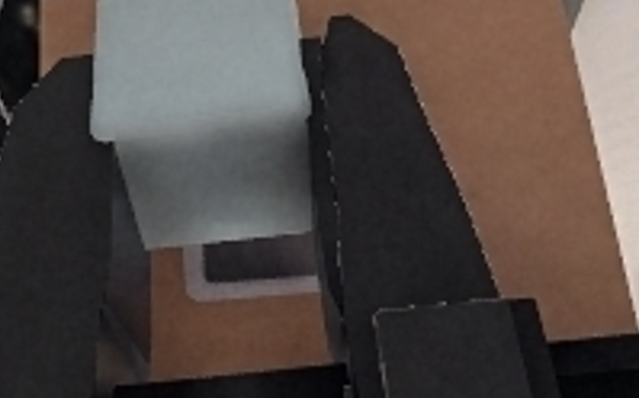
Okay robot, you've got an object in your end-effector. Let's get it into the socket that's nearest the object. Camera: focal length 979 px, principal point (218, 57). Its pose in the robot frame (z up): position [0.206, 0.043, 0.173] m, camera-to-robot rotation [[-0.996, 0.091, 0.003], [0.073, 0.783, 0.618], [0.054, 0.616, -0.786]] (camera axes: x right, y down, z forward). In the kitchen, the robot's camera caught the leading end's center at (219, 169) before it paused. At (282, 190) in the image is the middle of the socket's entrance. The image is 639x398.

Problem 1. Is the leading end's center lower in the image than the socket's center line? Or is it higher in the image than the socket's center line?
Lower

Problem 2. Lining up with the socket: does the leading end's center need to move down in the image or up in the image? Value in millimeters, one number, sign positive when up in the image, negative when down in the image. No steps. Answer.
4

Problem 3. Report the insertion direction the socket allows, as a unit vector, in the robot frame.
[0.00, 0.87, -0.49]

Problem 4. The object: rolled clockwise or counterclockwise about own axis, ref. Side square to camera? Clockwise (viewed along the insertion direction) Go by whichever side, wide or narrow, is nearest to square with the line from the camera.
Clockwise

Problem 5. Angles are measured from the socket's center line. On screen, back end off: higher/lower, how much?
Higher, 21.0°

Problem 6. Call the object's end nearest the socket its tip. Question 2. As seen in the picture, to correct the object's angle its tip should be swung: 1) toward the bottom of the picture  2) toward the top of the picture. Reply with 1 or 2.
2

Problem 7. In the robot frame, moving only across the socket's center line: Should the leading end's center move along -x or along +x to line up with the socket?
-x

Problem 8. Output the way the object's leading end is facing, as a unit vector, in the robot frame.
[-0.05, 0.99, -0.13]

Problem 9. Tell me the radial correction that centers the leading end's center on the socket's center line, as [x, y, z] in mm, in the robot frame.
[-9.4, -1.7, -3.1]

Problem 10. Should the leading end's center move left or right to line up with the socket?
Right

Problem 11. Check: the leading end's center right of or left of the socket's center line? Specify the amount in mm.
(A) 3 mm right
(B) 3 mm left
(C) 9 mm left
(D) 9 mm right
C

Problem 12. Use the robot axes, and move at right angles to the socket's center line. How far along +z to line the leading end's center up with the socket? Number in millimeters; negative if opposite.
-3

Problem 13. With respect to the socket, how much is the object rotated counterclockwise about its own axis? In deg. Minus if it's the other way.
0.2

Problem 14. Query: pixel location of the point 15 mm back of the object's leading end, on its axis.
(205, 95)

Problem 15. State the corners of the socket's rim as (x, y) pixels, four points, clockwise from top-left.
(190, 116), (358, 103), (381, 270), (201, 284)

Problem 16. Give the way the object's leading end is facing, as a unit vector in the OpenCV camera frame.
[0.12, 0.69, 0.72]

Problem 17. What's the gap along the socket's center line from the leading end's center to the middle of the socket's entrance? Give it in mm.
Hard to tell when looking along the axis: probably 14 to 31 mm. A side view would help.

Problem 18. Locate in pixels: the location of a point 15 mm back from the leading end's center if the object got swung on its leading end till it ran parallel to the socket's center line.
(214, 134)

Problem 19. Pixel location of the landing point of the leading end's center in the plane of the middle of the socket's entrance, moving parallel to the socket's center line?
(225, 217)

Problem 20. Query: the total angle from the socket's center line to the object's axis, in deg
21.6
